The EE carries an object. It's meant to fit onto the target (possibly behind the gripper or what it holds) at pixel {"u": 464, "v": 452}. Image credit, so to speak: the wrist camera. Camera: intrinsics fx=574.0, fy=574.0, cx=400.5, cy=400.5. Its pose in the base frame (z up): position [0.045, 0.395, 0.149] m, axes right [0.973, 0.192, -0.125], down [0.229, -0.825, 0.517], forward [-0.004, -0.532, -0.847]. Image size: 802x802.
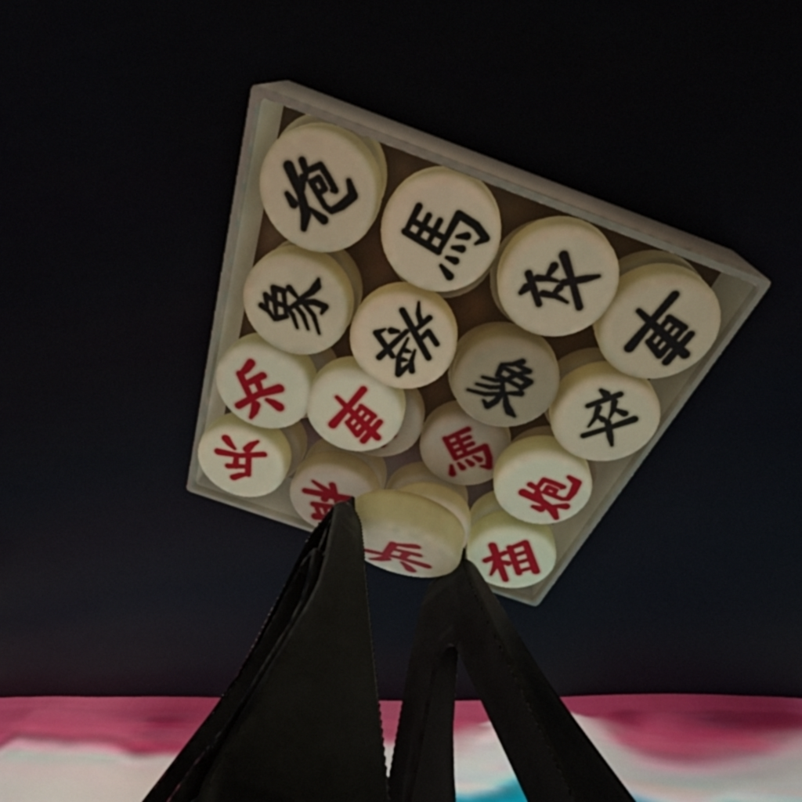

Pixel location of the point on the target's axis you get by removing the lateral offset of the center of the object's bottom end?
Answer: (459, 549)
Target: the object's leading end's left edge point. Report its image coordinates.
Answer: (353, 503)
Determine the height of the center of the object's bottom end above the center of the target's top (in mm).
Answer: 38.1 mm
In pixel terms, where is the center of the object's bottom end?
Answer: (408, 516)
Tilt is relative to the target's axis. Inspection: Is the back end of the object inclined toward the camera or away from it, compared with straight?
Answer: The back end is inclined 21° away from the camera.
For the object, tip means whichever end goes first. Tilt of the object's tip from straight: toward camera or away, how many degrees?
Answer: Toward, 21°
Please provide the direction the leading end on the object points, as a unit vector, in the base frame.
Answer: [0.06, 0.37, -0.93]
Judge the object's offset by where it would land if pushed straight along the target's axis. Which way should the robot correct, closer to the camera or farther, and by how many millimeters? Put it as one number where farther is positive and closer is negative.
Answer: +8.2 mm
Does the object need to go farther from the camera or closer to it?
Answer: Farther from the camera, by 8.2 mm.
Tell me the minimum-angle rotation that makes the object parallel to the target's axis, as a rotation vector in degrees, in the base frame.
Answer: [-22, 4, 0]
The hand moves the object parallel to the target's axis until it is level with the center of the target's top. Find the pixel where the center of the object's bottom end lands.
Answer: (424, 424)
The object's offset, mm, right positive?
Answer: -12.3 mm
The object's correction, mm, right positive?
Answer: 12.3 mm
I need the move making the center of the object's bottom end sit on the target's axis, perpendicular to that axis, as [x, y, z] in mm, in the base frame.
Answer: [13.4, -6.3, 0.0]
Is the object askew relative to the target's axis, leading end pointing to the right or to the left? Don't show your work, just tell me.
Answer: Right
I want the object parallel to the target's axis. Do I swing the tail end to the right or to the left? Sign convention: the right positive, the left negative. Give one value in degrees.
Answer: 7
